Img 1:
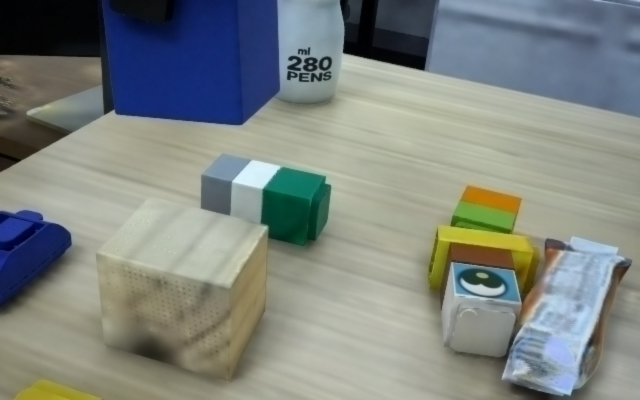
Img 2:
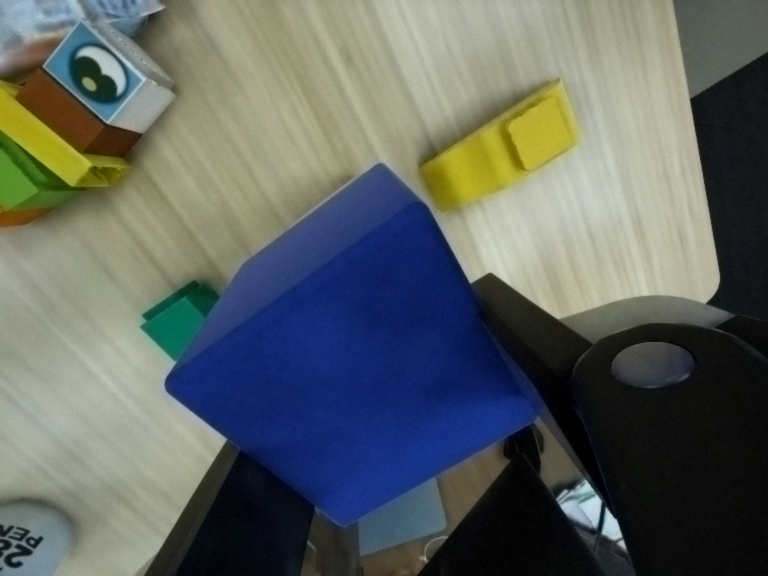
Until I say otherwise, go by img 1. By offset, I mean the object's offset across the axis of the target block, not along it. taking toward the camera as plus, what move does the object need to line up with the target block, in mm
-3.7 mm
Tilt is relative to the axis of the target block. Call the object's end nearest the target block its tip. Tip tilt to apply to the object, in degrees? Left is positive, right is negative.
+5°
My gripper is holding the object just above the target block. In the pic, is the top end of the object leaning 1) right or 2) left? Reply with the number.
2
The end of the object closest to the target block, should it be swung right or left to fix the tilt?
It should be swung left.
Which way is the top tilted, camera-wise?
Away from the camera.
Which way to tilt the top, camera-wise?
Toward the camera.
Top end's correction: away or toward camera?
toward
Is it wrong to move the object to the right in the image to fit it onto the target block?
Yes
